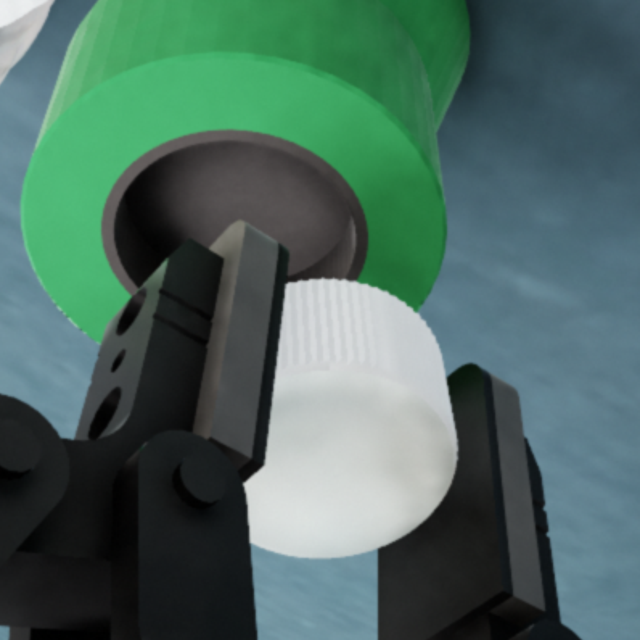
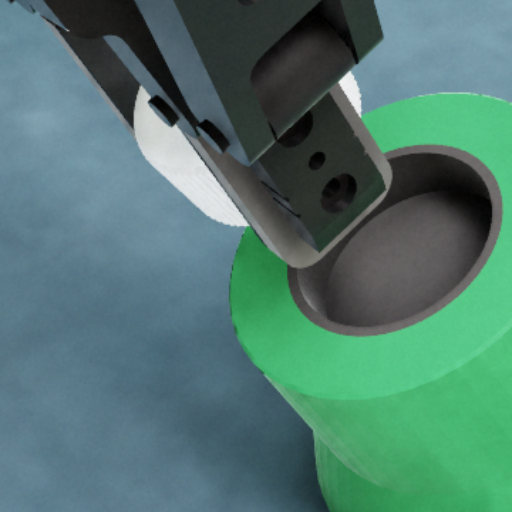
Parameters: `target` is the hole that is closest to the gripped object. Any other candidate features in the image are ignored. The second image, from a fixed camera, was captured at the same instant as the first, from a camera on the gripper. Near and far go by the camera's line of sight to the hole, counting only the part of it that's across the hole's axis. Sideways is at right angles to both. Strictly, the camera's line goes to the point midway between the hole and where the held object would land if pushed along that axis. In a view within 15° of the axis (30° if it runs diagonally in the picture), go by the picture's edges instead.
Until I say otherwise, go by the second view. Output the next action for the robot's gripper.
Swing the gripped object's back end 6° right and 3° to the far side, pivoting on its leading end. Shift the gripped object 6 mm right and 12 mm to the near side. Then slide it straight in.
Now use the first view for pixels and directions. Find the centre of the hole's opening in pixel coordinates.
(235, 241)
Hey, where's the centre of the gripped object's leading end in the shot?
(320, 378)
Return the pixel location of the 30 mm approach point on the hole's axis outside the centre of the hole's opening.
(221, 392)
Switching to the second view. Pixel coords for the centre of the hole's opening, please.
(391, 237)
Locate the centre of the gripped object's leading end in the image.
(273, 138)
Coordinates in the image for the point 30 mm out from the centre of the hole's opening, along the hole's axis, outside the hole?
(309, 127)
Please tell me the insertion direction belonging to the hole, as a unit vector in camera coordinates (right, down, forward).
[0.53, 0.56, 0.64]
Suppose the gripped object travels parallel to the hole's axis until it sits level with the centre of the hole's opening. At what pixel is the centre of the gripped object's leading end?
(333, 216)
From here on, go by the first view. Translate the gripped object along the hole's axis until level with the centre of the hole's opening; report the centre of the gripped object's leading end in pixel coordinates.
(321, 272)
